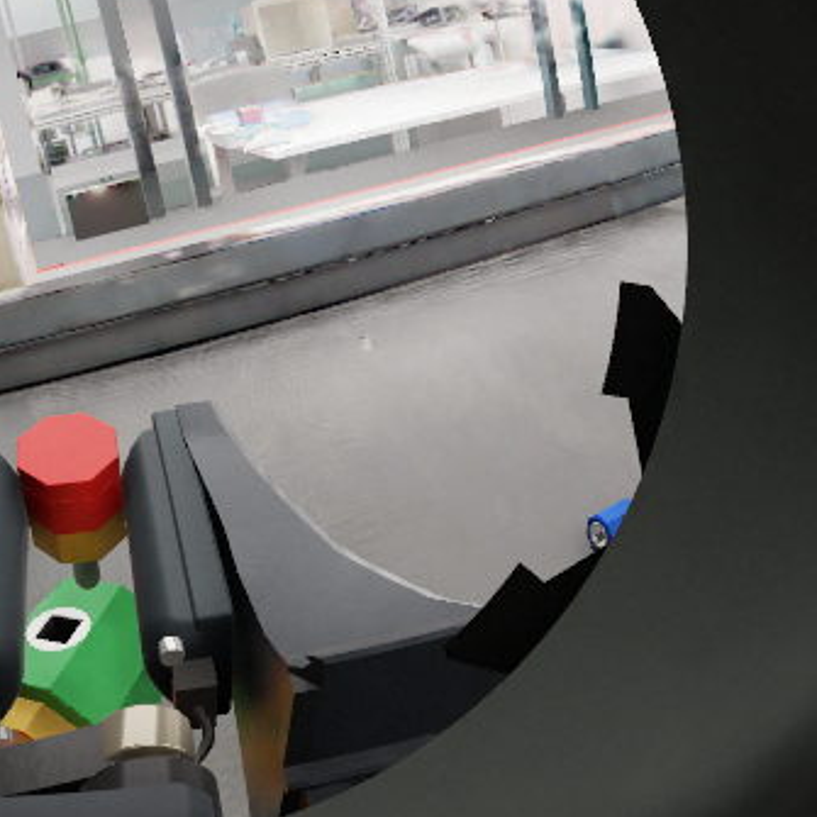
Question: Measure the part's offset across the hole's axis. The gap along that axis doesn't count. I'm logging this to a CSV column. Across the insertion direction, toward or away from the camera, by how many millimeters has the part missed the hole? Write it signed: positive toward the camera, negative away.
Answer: 1.3

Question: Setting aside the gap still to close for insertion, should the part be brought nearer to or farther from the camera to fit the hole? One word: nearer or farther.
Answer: farther

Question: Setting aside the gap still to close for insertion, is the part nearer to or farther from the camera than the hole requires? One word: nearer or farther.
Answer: nearer

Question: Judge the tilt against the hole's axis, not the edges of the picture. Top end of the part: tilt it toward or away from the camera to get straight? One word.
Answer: away

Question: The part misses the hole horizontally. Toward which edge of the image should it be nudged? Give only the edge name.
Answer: left

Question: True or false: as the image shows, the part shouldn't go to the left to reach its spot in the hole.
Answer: False

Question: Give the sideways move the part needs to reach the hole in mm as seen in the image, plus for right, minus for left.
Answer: -8.1 mm

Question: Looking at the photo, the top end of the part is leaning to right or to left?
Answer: right
